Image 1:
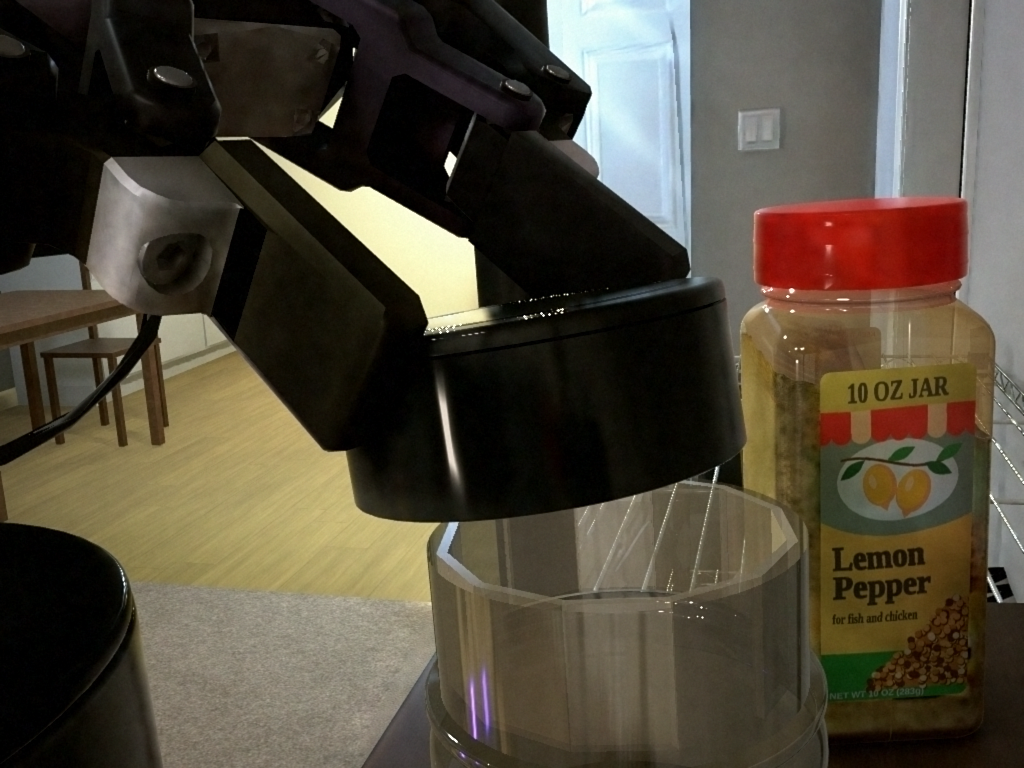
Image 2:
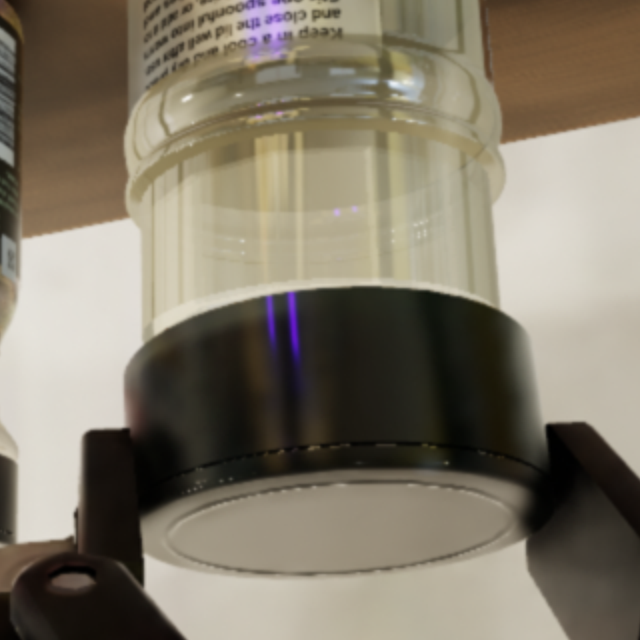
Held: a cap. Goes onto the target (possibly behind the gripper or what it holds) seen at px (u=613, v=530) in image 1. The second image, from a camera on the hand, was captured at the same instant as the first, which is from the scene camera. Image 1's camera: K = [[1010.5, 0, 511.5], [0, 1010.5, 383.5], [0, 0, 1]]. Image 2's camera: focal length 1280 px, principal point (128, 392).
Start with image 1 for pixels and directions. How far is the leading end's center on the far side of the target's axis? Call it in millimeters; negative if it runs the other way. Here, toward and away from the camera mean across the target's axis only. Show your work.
Image 1: leading end at (549, 465), target at (613, 530)
Image 2: leading end at (324, 374), target at (318, 336)
Let g be the gap along the axis, d the offset away from image 1's camera, and s the offset to the right in image 1
s ≈ -8.3 mm
In image 1 it looks 9.3 mm out along the axis: 0.94 g + 0.35 d + 0.01 s = 9.3
In image 2 it looks 0.5 mm across the axis (right is positive): 0.88 d + 0.48 s = 0.5
Solving: g = 8.1 mm, d = 5.1 mm
=> 5.1
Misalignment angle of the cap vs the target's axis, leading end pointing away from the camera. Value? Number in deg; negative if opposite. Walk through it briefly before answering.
Leading end at (549, 465)
20 mm back along its center line: (525, 323)
If it were straight, that would be at (539, 323)
The difference has a component of 2.0 px further from the camera
At about 1.15 px/mm, that's 2.0 / 1.15 = 1.7 mm
Its back end leans asin(1.7 / 20) = 5° that way, so its leading end points nearer to the camera
=> -5
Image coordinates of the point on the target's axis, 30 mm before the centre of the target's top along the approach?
(601, 310)
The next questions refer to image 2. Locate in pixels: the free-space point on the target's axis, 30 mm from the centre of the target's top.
(328, 545)
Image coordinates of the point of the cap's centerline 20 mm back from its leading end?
(335, 517)
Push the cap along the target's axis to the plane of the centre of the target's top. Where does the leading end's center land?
(321, 316)
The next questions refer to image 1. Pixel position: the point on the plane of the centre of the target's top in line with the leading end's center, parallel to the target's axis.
(552, 520)
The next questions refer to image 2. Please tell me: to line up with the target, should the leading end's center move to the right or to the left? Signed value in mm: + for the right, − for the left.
-0.5
